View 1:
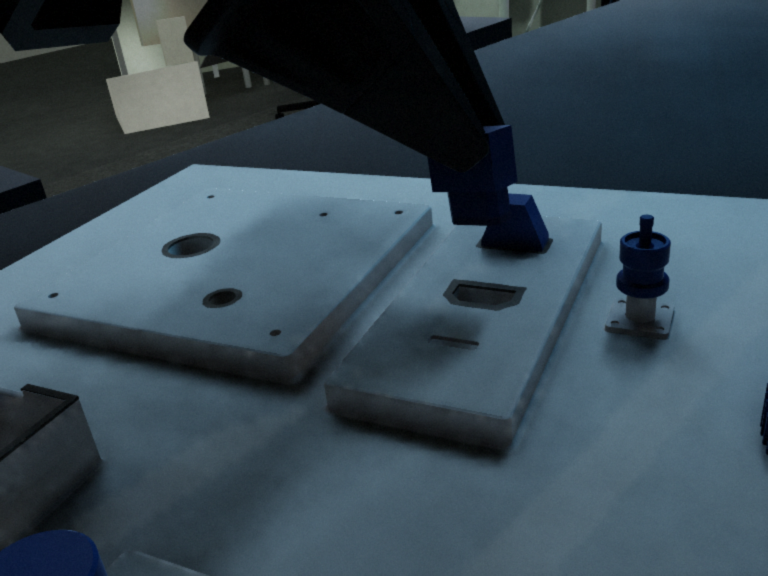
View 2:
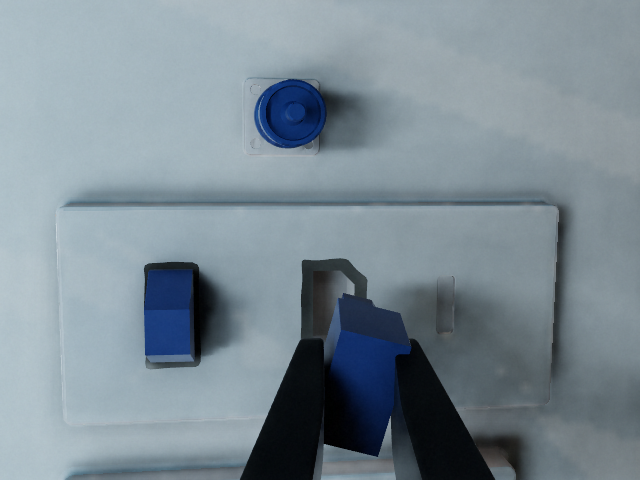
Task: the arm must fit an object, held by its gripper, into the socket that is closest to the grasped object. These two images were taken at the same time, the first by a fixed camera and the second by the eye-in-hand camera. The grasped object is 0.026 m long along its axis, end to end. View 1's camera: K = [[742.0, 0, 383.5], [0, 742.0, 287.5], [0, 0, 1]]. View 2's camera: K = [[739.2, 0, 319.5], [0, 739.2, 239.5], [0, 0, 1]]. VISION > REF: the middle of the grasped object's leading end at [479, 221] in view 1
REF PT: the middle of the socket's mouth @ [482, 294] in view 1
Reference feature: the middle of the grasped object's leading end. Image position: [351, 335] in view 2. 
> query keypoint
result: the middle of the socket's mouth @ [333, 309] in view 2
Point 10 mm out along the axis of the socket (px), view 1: [481, 265]
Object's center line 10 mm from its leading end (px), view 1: [475, 187]
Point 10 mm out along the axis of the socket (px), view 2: [340, 319]
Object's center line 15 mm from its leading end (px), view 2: [354, 366]
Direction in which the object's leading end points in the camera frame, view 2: [0.00, -0.26, 0.97]
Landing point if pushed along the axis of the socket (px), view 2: [333, 309]
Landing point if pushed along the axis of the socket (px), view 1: [482, 294]

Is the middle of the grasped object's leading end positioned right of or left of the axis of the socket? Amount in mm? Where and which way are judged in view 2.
0.2 mm left

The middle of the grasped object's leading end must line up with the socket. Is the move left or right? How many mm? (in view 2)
0.2 mm right

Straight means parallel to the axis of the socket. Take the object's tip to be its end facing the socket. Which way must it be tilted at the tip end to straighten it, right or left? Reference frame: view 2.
left

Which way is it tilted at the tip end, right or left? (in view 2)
right

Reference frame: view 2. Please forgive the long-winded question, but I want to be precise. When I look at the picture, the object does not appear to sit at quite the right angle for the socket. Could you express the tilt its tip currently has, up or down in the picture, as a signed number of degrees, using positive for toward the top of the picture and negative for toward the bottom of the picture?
+7.4°

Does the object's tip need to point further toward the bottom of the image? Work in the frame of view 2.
Yes

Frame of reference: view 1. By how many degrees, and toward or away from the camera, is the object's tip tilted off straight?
10.0 degrees, toward the camera.

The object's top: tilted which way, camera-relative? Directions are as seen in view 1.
Away from the camera.
